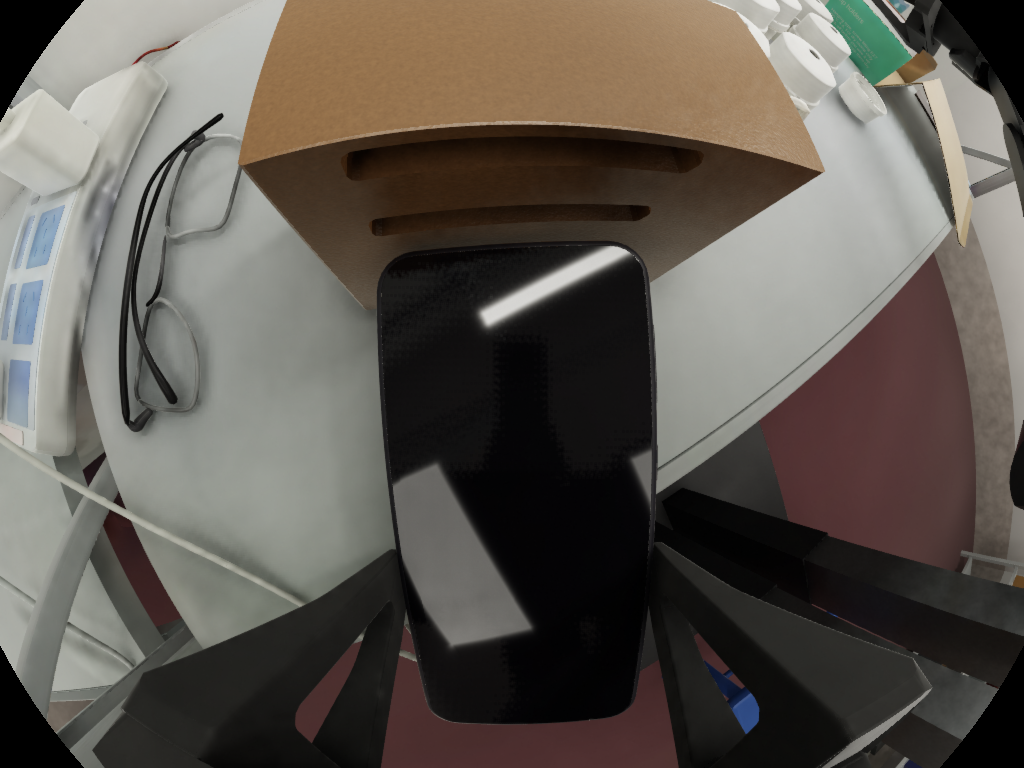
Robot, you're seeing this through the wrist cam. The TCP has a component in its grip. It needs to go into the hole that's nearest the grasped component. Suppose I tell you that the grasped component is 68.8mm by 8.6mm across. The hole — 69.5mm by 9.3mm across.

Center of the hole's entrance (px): (518, 214)
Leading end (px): (511, 245)
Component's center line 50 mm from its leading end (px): (519, 447)
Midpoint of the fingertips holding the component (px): (525, 568)
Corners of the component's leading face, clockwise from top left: (394, 250), (628, 238), (621, 247), (403, 258)
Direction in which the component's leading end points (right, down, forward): [-0.04, -1.00, -0.03]
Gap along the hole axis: 0.0048 m
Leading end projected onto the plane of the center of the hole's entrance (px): (508, 228)
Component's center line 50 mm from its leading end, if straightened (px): (538, 447)
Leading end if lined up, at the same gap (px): (521, 232)

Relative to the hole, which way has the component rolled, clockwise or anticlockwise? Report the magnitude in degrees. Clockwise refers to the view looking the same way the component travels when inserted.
Anticlockwise, 10°

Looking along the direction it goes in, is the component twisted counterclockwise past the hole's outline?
Yes.

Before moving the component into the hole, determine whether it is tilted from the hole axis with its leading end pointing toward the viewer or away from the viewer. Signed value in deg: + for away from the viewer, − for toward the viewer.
-4

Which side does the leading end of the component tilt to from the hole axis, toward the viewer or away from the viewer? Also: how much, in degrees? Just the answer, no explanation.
Toward, 4°

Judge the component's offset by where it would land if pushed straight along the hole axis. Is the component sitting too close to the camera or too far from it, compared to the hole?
Too far

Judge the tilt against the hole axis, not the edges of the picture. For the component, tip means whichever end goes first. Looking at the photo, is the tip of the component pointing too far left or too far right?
It's pointing too far right.

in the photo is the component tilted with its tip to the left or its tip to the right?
right
